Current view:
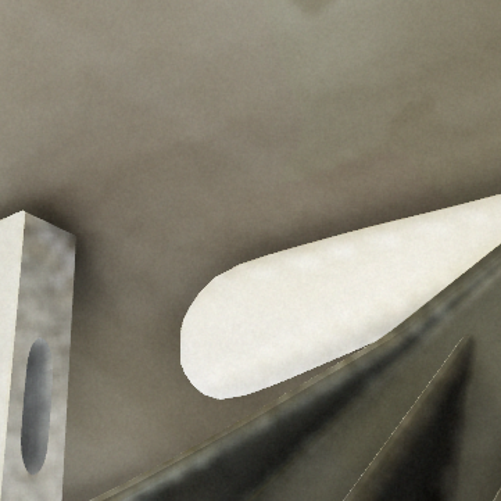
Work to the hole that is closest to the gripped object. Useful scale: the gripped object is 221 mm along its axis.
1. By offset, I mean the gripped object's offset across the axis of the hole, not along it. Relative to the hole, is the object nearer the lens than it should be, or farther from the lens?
Farther
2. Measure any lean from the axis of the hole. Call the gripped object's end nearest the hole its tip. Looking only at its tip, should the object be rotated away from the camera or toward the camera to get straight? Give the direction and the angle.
Toward the camera, 2°
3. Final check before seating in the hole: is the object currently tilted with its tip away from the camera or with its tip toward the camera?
It is tilted with its tip 2° away from the camera.
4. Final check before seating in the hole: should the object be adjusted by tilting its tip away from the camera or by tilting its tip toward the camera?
It should be adjusted by tilting its tip 2° toward the camera.
